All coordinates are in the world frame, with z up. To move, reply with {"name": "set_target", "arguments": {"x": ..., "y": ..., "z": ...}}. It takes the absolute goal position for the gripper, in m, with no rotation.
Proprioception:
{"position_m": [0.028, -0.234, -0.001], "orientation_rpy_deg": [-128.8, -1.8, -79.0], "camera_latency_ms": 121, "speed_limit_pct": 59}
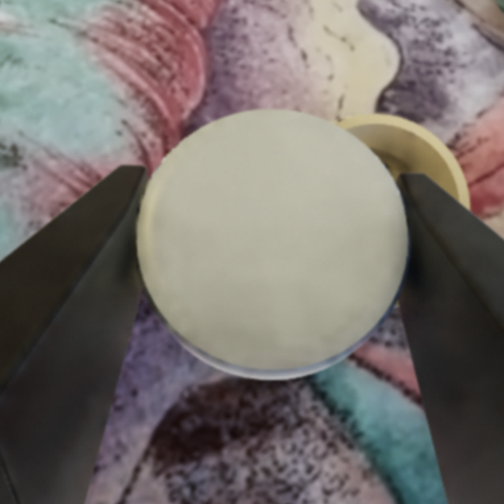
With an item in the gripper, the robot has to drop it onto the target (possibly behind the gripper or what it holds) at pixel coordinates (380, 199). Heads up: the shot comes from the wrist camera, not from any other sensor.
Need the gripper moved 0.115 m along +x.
{"name": "set_target", "arguments": {"x": 0.143, "y": -0.234, "z": -0.001}}

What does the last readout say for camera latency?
121 ms
